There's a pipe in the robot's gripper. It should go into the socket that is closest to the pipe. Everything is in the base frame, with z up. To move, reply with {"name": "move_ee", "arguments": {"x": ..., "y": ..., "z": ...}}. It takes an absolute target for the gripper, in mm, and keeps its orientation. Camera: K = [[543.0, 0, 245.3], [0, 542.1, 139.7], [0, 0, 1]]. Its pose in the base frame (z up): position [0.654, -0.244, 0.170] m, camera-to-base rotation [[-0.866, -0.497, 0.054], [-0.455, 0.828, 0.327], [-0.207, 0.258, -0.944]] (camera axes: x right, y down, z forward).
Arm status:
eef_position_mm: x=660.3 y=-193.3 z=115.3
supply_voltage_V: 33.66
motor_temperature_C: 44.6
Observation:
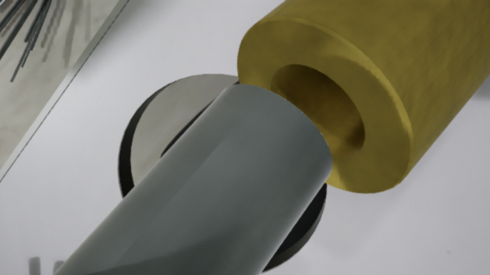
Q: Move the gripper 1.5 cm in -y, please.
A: {"name": "move_ee", "arguments": {"x": 660.3, "y": -208.3, "z": 115.3}}
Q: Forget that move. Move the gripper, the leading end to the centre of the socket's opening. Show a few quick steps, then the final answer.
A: Now at x=660.3 y=-193.3 z=115.3
Move by x=-4.5 y=-1.6 z=-20.5
x: 660.3 - 4.5 = 655.8
y: -193.3 - 1.6 = -194.9
z: 115.3 - 20.5 = 94.8
=> {"name": "move_ee", "arguments": {"x": 655.8, "y": -194.9, "z": 94.8}}
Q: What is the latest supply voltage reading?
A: 33.66 V
